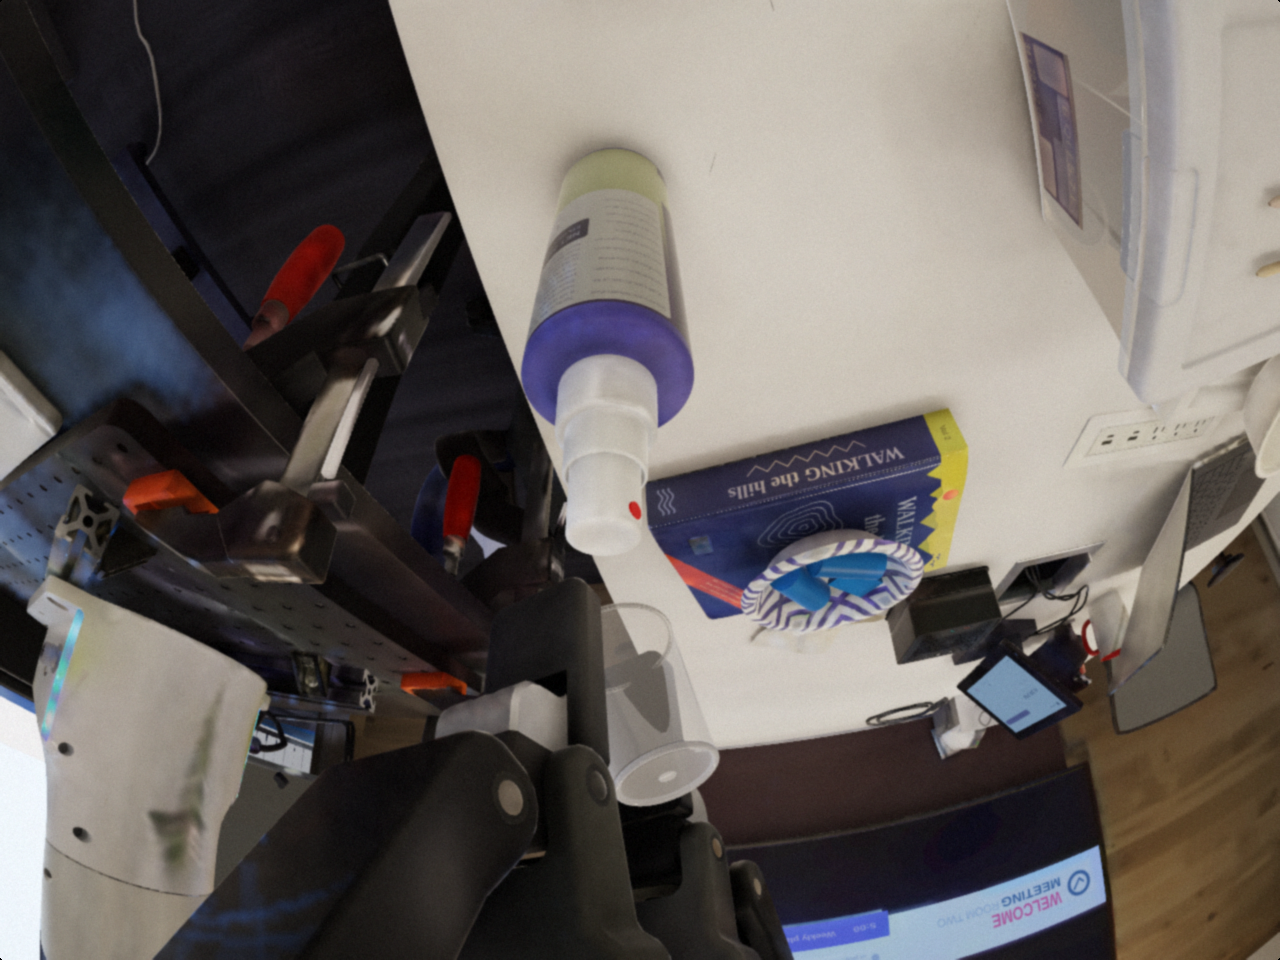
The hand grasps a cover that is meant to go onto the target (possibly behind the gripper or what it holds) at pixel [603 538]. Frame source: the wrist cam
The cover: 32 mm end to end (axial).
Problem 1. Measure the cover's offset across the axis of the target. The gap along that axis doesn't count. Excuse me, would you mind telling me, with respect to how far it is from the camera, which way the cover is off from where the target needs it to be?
Too near the camera
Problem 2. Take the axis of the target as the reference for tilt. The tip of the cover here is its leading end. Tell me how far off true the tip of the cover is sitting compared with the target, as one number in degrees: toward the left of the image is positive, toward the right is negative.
16°
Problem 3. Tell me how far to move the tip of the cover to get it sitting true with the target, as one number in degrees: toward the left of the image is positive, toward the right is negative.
-16°
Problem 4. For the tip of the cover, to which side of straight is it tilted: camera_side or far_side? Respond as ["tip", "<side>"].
["tip", "far_side"]
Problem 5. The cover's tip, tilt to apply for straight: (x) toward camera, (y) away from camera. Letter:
x
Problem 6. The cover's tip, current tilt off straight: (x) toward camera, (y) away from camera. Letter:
y
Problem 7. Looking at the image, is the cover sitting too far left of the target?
No
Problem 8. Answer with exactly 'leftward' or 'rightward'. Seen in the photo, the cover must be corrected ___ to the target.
leftward
